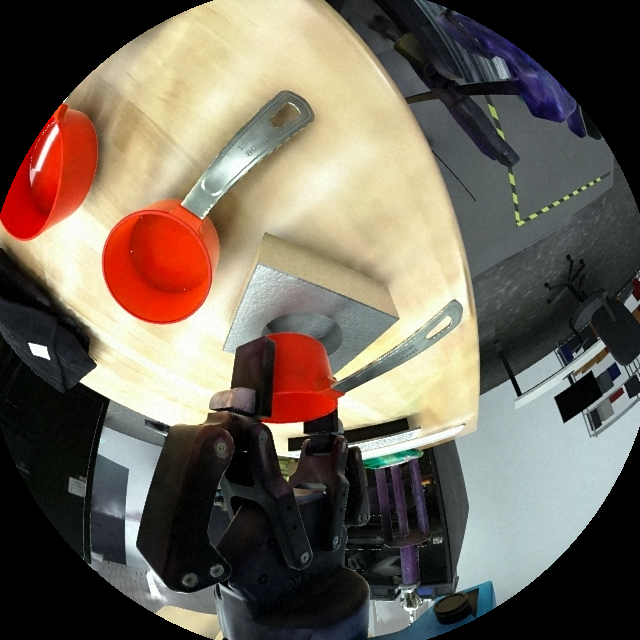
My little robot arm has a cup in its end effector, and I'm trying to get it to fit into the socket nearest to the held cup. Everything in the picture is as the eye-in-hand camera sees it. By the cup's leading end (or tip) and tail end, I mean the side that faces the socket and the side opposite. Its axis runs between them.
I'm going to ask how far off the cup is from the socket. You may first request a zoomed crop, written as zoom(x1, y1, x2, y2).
zoom(180, 240, 400, 460)
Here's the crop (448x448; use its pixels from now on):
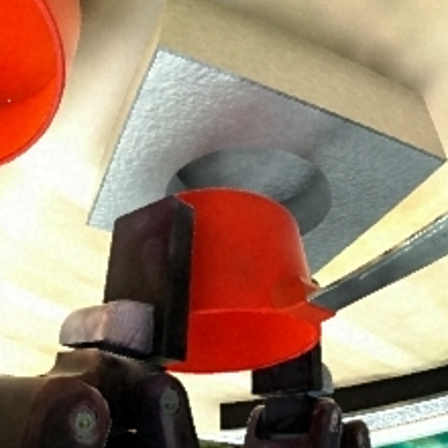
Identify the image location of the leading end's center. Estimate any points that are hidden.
(212, 235)
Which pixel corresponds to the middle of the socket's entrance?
(248, 204)
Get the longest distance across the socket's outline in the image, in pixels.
168
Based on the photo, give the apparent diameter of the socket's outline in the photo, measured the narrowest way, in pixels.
101
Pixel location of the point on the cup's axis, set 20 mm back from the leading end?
(217, 297)
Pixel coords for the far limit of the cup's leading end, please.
(214, 274)
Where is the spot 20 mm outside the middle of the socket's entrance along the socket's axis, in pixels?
(250, 260)
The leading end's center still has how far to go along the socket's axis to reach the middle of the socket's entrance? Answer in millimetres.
12.3 mm
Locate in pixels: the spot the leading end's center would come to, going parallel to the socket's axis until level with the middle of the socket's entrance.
(213, 202)
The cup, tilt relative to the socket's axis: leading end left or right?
left
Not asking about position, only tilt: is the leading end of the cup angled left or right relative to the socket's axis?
left
